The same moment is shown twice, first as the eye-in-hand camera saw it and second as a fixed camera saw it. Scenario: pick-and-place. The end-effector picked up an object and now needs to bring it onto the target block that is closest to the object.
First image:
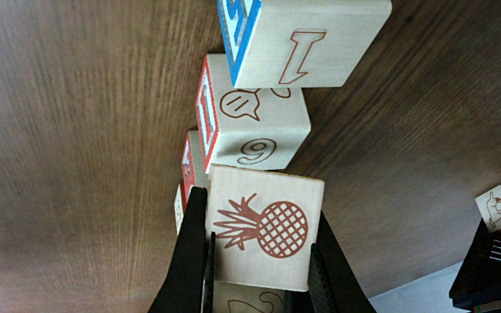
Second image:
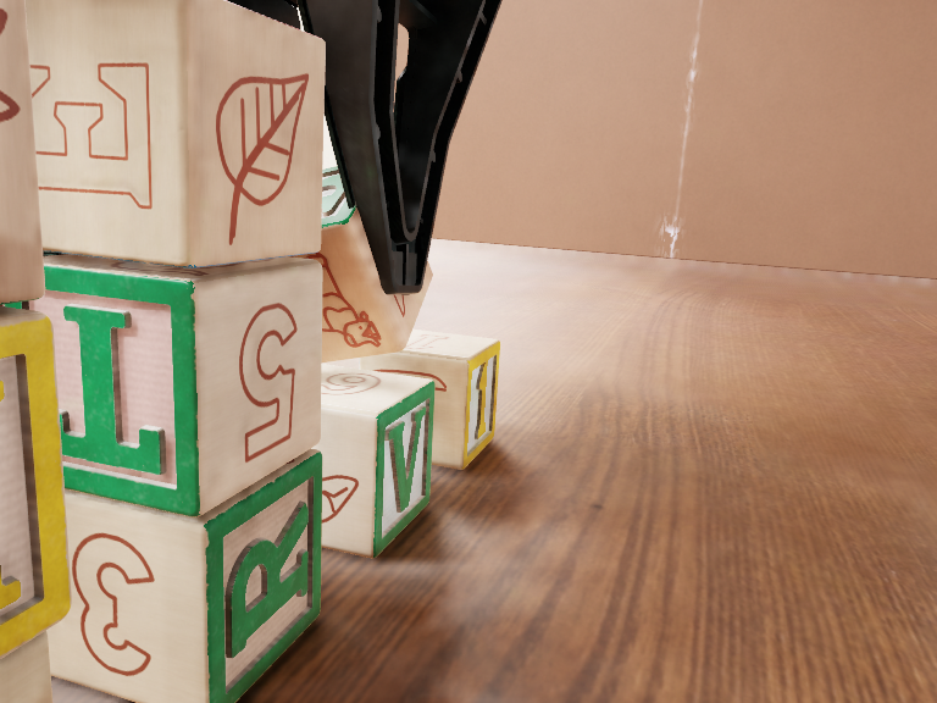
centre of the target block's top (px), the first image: (255, 153)
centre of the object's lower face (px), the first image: (262, 170)
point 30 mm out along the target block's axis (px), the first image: (273, 242)
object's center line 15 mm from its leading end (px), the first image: (255, 221)
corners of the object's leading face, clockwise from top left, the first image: (209, 162), (300, 176), (327, 180), (214, 164)
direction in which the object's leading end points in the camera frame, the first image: [0.15, -0.99, 0.02]
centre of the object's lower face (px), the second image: (359, 319)
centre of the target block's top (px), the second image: (344, 384)
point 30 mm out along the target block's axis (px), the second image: (347, 239)
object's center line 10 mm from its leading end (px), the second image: (341, 282)
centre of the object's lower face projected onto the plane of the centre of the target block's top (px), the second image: (358, 370)
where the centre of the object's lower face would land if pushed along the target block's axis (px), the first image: (255, 136)

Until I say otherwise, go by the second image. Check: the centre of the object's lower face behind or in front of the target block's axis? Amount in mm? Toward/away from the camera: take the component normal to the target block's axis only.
11.8 mm behind

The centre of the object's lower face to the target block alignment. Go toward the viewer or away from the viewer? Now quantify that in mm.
11.8 mm toward

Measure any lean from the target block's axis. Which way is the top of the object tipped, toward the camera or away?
toward

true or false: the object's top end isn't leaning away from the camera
true

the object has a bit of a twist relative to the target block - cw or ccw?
ccw

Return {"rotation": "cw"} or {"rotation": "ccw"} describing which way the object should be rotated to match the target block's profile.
{"rotation": "cw"}

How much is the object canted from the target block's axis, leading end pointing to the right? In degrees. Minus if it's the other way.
23.0

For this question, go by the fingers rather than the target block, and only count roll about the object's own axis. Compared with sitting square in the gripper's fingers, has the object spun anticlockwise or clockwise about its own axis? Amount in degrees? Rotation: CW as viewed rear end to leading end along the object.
3.3 degrees anticlockwise
